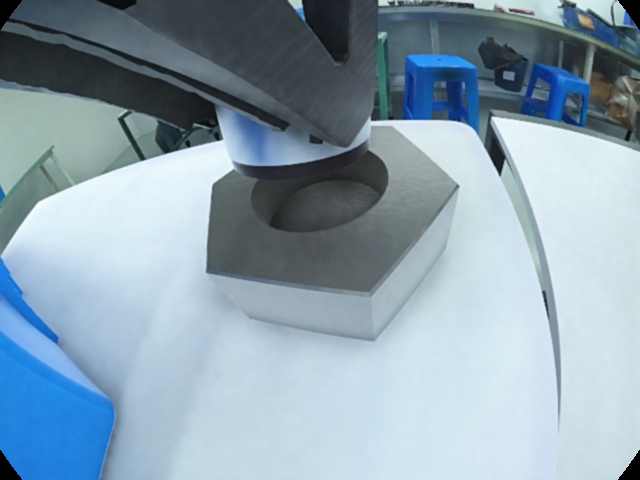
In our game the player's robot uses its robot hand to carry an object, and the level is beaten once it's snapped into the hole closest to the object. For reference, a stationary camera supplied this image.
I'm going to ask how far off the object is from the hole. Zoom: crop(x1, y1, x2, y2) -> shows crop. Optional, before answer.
crop(200, 40, 500, 340)
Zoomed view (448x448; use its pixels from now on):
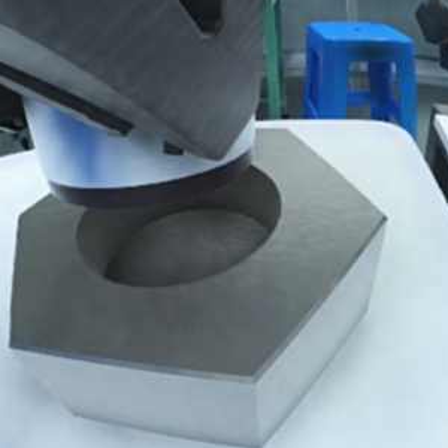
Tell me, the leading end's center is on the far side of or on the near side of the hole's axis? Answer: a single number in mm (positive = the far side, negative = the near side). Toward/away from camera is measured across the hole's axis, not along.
1
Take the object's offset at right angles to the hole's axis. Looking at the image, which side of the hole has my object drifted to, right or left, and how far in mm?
Left, 2 mm
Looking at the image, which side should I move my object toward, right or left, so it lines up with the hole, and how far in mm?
Right, 2 mm
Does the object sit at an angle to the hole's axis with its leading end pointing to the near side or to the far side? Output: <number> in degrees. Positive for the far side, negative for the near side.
-6.0
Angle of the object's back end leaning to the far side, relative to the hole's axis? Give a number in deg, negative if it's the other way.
6.0
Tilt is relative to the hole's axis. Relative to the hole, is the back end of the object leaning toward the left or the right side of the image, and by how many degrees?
Toward the right side, 6.6 degrees
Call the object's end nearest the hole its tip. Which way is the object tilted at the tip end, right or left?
Left
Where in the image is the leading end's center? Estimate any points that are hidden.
(148, 158)
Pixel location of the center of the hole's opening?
(174, 208)
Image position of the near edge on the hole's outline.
(196, 281)
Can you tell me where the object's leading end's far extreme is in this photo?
(141, 130)
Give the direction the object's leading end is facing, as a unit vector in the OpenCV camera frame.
[0.11, 0.74, 0.67]
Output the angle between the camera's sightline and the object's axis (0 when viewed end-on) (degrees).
69.1°
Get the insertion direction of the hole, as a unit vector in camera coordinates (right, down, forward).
[0.20, 0.64, 0.74]
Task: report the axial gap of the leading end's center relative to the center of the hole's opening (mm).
11 mm
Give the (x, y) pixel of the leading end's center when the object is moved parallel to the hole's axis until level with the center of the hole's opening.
(163, 207)
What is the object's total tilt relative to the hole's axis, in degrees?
8.9°
